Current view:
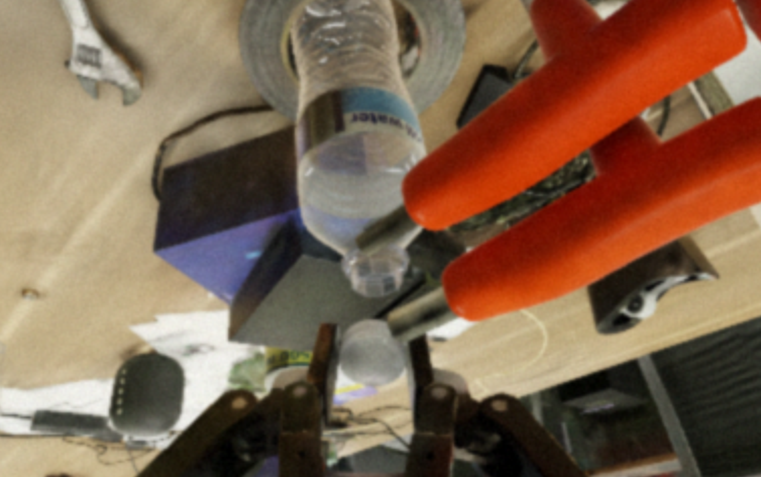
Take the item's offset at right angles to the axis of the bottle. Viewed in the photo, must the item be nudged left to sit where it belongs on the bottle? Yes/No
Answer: No

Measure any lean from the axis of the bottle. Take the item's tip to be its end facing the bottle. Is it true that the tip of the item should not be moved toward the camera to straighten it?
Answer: No

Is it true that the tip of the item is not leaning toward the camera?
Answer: Yes

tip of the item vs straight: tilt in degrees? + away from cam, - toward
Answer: +27°

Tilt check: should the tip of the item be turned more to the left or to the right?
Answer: left
